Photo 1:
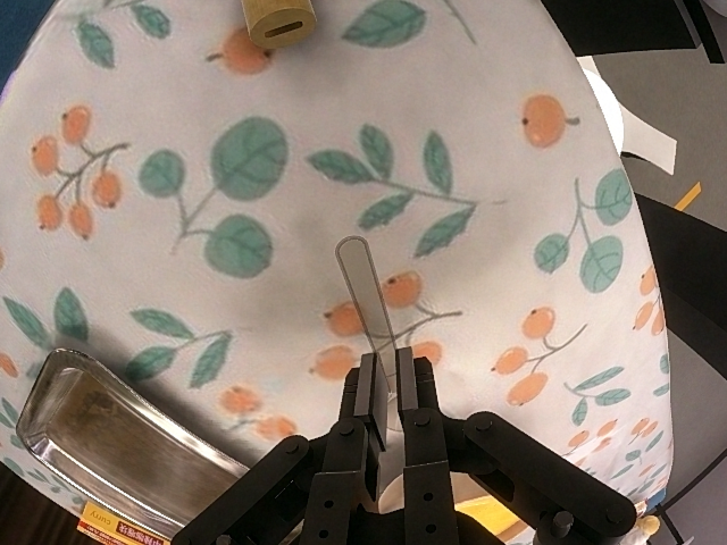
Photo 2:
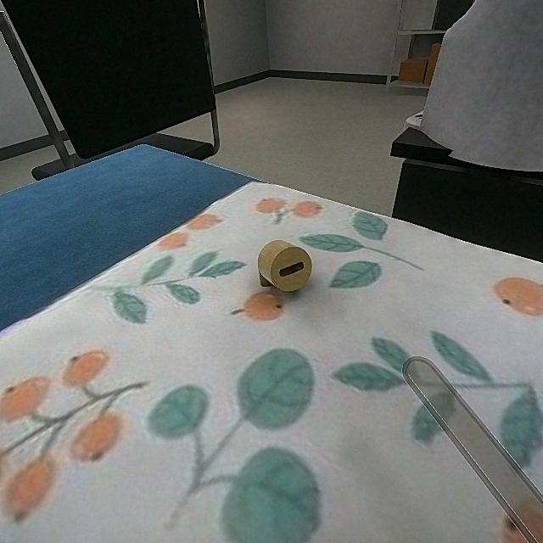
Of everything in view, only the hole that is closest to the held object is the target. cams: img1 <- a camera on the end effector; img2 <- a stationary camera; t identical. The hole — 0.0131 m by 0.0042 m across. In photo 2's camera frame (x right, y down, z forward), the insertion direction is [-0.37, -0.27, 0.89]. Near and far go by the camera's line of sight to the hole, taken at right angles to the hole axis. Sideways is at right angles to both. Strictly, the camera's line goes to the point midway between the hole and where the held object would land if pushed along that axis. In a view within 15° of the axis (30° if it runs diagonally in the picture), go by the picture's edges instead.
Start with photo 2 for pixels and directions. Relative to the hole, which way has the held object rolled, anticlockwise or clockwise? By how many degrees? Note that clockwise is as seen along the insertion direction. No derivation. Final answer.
7° clockwise
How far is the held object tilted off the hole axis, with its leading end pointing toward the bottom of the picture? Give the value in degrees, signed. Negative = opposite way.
-21
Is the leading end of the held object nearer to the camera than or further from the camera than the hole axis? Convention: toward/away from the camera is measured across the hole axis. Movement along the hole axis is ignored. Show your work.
Photo 2: leading end at (409, 358), hole at (291, 269)
Photo 1: leading end at (347, 236), hole at (283, 29)
Let g be the gap along the axis, d the offset away from photo 2's camera, and s the offset downward in photo 2
s ≈ 3.9 mm
In photo 2 it looks 41.1 mm out along the axis: 0.51 g + 0.86 d - 0.02 s = 41.1
In photo 1 it looks 62.0 mm out along the axis: 0.81 g + 0.43 d + 0.41 s = 62.0
Solving: g = 71.7 mm, d = 5.3 mm
Answer: Further
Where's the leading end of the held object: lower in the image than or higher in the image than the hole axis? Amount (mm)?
3.9 mm lower
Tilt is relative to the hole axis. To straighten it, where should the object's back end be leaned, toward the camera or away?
It should be leaned toward the camera.
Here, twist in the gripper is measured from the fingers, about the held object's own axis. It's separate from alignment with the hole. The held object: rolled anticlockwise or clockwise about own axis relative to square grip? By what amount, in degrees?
15° clockwise
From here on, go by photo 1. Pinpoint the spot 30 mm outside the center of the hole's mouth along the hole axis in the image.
(305, 104)
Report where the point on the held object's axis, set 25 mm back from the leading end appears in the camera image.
(367, 295)
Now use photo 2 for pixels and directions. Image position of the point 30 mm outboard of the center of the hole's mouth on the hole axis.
(324, 289)
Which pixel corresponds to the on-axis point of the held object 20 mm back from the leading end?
(464, 429)
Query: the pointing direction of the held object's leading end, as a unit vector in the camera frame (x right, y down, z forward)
[-0.44, -0.72, 0.54]
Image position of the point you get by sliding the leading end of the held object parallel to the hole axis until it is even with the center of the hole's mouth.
(295, 281)
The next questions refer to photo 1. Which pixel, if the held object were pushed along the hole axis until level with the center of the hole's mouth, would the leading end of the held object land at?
(288, 39)
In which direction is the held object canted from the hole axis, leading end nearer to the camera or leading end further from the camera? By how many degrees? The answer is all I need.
33° nearer
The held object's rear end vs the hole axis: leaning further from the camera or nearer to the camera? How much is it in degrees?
33° further
